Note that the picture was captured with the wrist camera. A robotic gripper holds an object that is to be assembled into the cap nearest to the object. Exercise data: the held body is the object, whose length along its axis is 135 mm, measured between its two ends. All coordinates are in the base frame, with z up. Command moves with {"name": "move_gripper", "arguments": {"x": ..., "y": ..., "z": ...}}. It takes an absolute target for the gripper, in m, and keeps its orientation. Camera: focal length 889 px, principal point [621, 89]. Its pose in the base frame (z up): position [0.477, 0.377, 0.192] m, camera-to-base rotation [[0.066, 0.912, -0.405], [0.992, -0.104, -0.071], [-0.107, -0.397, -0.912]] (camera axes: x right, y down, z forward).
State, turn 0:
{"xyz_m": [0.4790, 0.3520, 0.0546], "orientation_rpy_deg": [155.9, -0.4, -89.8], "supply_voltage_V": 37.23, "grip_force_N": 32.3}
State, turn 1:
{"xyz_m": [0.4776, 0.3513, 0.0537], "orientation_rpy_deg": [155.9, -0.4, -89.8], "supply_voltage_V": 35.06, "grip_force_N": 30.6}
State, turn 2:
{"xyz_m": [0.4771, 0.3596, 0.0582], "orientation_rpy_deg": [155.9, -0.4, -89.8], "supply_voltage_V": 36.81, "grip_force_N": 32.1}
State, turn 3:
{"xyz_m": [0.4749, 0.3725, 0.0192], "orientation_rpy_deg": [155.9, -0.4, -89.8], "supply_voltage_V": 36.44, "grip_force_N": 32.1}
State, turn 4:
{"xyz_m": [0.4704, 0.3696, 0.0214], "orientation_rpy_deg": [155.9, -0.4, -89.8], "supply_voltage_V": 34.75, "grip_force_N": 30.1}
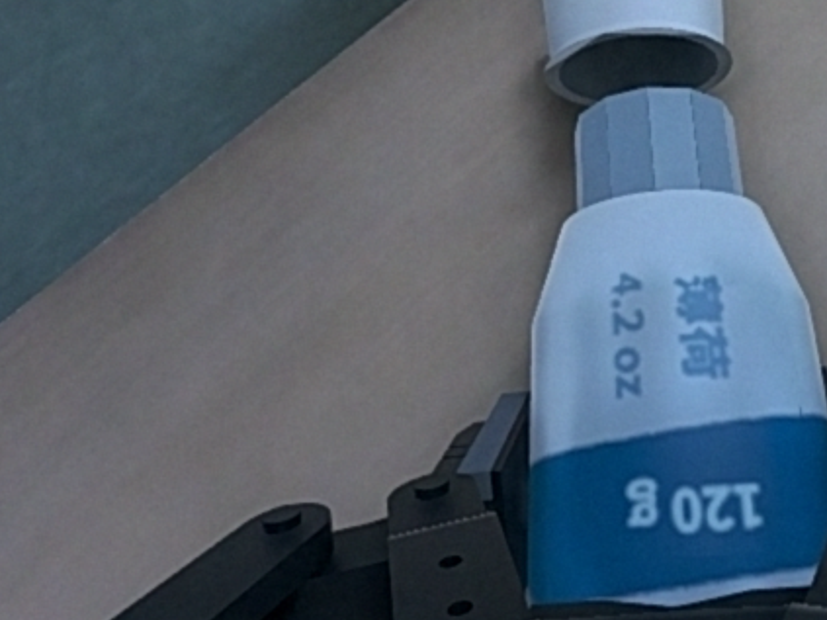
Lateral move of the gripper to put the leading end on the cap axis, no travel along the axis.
{"name": "move_gripper", "arguments": {"x": 0.4704, "y": 0.3674, "z": 0.0218}}
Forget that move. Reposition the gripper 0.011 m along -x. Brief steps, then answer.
Now at [0.4704, 0.3696, 0.0214]
Move by [-0.0110, 0.0000, 0.0000]
x: 0.4704 - 0.0110 = 0.4594
y: 0.3696 + 0.0000 = 0.3696
z: 0.0214 + 0.0000 = 0.0214
Final answer: {"name": "move_gripper", "arguments": {"x": 0.4594, "y": 0.3696, "z": 0.0214}}
